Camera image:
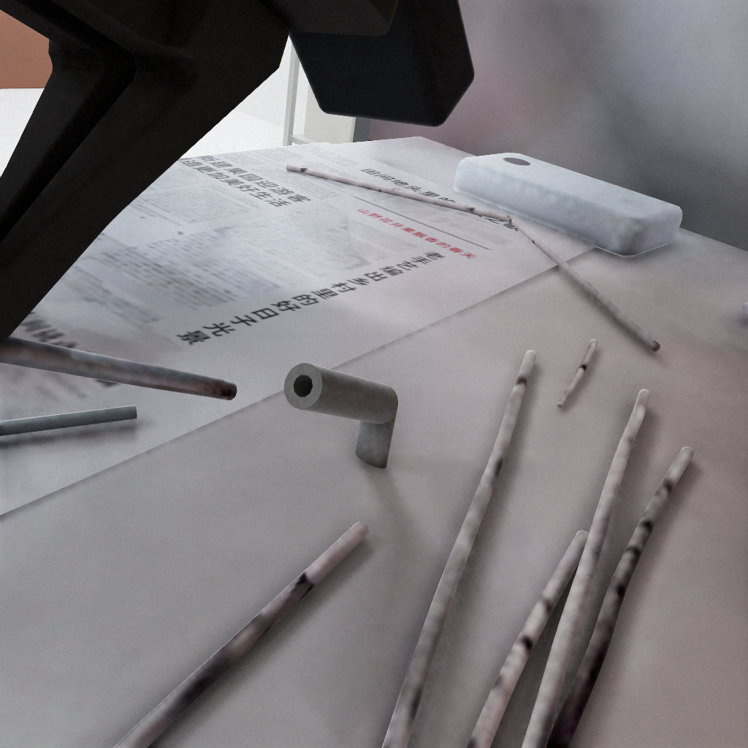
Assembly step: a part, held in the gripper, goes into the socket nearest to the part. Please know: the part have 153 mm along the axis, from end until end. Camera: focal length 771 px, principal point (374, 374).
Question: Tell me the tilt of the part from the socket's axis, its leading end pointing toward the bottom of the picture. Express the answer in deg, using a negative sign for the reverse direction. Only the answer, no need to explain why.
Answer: 0
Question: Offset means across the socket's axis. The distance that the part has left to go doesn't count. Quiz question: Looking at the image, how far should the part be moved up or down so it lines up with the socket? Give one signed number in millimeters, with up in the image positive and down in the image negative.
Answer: +5 mm
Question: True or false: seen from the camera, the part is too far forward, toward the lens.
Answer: False
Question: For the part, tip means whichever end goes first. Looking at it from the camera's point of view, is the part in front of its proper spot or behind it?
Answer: behind
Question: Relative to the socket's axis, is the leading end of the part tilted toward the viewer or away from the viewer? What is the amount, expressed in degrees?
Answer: 1° away
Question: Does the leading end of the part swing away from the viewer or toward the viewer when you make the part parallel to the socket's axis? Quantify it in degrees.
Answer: 1° toward
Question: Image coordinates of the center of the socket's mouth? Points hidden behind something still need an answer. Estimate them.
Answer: (302, 385)
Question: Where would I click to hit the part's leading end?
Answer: (230, 391)
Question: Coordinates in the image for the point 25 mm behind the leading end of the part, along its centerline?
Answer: (157, 377)
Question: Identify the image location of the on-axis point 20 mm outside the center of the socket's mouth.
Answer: (258, 375)
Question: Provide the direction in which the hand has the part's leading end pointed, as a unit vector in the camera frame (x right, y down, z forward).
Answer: [0.48, 0.14, 0.87]
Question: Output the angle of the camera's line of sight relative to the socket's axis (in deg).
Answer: 35
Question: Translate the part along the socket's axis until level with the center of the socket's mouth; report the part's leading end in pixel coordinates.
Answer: (289, 402)
